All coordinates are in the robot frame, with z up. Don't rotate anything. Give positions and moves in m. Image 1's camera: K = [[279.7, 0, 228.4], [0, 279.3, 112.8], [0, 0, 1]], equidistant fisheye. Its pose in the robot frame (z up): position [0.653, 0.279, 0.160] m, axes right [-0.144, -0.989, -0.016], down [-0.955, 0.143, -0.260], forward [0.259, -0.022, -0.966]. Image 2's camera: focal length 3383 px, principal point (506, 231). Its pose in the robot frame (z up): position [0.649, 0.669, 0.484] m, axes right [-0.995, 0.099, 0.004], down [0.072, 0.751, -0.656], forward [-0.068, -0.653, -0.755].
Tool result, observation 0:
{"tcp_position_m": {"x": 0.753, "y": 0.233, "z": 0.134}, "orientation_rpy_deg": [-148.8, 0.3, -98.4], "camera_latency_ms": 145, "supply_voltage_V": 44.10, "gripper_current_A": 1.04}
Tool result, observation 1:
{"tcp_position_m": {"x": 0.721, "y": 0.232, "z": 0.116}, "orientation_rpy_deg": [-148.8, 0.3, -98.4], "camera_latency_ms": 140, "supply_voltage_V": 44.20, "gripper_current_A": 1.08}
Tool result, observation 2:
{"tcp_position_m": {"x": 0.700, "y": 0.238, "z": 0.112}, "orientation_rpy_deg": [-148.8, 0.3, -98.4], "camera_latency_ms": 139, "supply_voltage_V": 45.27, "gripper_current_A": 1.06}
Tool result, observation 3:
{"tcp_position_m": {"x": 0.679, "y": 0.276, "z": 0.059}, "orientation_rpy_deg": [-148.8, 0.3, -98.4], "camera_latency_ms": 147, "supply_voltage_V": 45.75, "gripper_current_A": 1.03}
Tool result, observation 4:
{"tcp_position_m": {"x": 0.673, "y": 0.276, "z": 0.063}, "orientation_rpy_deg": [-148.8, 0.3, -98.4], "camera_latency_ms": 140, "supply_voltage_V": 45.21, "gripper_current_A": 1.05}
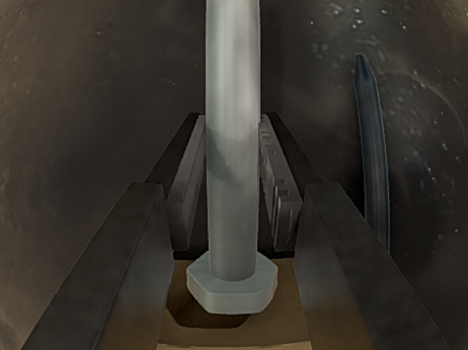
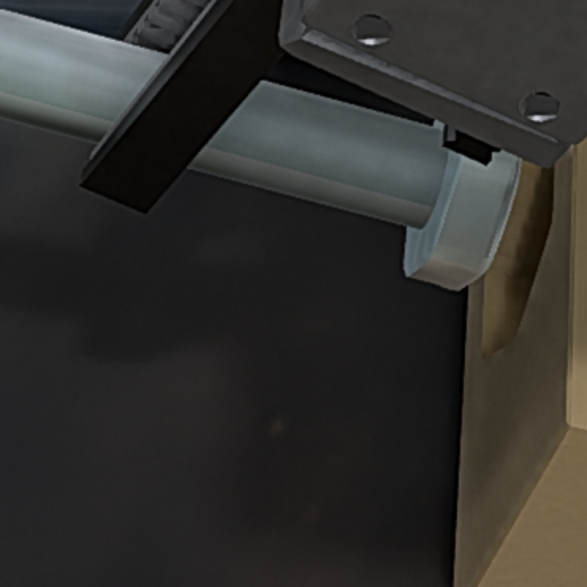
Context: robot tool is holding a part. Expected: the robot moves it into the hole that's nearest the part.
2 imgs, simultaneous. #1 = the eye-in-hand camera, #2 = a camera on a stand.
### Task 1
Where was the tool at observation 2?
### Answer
{"x": 0.700, "y": 0.238, "z": 0.112}
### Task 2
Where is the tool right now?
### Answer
{"x": 0.673, "y": 0.276, "z": 0.063}
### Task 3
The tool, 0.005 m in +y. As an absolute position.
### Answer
{"x": 0.673, "y": 0.281, "z": 0.063}
